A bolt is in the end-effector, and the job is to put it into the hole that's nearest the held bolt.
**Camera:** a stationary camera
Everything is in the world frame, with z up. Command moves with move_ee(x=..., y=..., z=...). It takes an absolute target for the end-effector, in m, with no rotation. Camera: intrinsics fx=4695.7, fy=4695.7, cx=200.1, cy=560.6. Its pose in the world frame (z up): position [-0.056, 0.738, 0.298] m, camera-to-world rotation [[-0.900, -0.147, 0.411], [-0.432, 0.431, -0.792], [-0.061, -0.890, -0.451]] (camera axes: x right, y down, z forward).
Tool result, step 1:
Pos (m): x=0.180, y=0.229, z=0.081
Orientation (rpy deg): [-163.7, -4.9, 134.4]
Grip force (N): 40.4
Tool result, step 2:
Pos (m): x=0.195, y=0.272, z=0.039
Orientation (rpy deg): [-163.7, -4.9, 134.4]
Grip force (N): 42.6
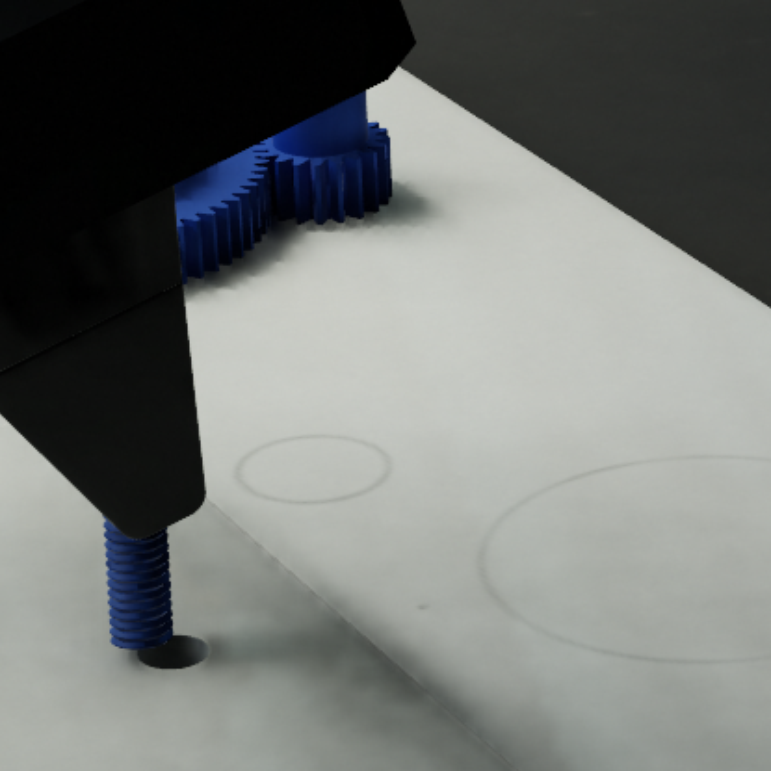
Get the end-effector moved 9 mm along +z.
move_ee(x=0.195, y=0.272, z=0.048)
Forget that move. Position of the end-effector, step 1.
x=0.180, y=0.229, z=0.081
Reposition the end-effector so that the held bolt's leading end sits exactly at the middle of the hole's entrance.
move_ee(x=0.191, y=0.270, z=0.037)
